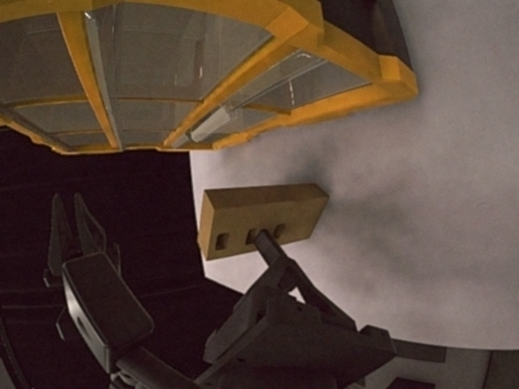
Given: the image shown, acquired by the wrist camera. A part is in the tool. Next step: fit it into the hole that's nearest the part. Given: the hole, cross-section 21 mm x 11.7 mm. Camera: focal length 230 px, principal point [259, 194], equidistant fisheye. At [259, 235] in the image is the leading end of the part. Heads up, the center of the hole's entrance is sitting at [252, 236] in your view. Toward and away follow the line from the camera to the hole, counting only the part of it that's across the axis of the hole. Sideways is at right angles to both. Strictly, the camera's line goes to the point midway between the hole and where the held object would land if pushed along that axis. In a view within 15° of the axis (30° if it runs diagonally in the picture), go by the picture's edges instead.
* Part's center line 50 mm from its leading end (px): [289, 277]
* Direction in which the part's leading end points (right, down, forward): [-0.46, -0.57, 0.68]
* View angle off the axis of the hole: 54°

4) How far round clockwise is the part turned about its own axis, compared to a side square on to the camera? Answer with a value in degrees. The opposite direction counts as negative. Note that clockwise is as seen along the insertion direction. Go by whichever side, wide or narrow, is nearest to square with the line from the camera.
-27

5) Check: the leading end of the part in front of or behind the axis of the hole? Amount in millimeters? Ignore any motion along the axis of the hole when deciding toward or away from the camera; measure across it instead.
Behind, 4.6 mm

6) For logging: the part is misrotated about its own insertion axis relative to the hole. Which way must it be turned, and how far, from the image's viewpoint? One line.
counterclockwise 26 degrees

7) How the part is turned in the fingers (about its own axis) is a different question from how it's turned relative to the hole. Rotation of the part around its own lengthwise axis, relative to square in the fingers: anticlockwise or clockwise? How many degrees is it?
Clockwise, 9°

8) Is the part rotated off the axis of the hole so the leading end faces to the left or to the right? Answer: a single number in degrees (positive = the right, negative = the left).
0

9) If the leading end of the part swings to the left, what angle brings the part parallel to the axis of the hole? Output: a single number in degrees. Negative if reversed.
0
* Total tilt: 0°
